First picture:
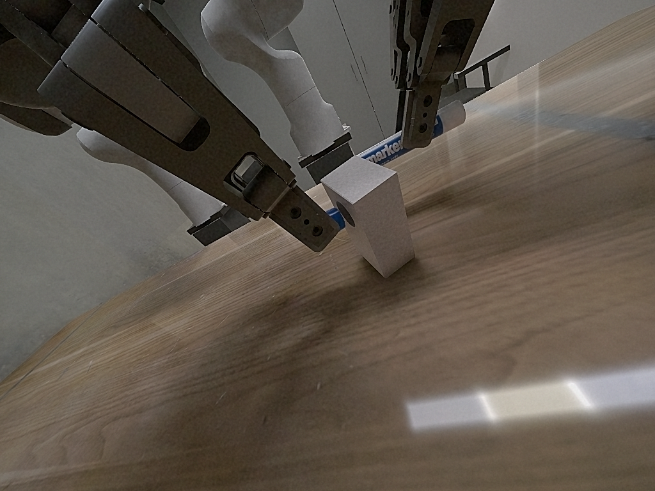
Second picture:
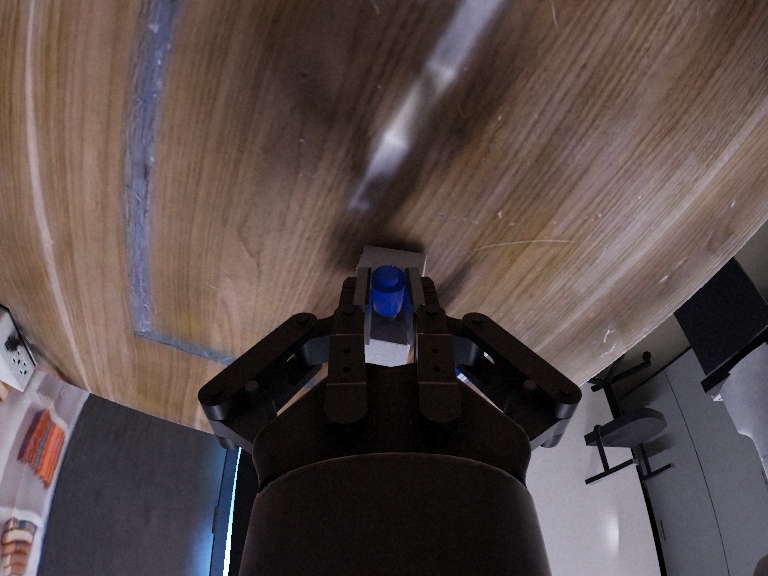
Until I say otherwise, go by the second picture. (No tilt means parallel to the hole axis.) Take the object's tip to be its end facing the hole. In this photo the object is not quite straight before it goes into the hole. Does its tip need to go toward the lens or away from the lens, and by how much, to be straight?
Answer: Toward the lens, 9°
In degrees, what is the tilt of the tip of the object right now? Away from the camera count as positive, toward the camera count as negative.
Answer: +9°
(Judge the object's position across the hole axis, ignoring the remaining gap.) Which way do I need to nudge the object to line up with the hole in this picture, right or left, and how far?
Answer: Left, 5.0 mm
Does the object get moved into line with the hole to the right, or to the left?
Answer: left
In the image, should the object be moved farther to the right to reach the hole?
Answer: No
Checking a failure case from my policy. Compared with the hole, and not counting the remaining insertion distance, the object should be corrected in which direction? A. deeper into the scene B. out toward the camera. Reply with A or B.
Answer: B
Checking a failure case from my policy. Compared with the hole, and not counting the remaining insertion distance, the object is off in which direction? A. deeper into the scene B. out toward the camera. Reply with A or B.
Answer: A
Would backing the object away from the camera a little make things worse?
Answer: Yes
